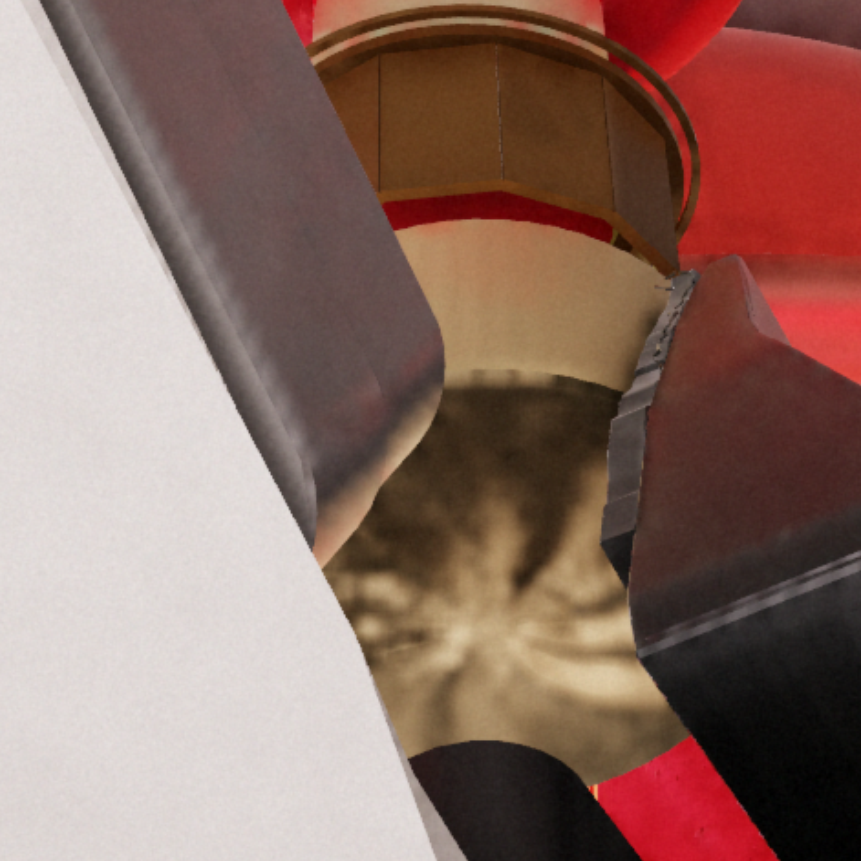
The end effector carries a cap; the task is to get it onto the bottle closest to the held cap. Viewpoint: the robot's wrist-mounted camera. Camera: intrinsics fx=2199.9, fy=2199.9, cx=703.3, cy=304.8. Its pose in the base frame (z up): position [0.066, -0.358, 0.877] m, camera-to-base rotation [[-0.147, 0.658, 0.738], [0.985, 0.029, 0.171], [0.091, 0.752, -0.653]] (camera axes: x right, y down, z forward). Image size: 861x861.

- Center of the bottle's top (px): [471, 333]
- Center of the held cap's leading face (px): [482, 437]
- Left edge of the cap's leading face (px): [213, 446]
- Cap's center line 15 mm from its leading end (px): [484, 547]
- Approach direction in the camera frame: [-0.09, -0.75, 0.65]
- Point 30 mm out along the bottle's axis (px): [479, 598]
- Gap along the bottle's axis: 14.3 mm
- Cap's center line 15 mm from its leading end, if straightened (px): [486, 575]
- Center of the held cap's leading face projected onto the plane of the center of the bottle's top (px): [478, 316]
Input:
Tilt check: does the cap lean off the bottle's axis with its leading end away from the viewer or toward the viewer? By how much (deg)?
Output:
Away, 14 degrees
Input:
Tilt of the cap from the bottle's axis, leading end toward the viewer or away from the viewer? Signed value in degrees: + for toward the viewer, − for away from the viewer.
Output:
-14
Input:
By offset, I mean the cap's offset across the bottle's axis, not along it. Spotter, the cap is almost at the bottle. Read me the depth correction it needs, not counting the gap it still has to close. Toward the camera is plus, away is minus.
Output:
-2.4 mm
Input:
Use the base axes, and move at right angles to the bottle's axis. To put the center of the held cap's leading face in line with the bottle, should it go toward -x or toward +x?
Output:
+x
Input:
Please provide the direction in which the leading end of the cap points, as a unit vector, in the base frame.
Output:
[0.23, 0.03, -0.97]
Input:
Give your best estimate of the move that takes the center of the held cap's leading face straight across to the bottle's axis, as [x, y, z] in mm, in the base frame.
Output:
[2.4, -0.5, 0.0]
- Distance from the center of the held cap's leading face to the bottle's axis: 2.5 mm
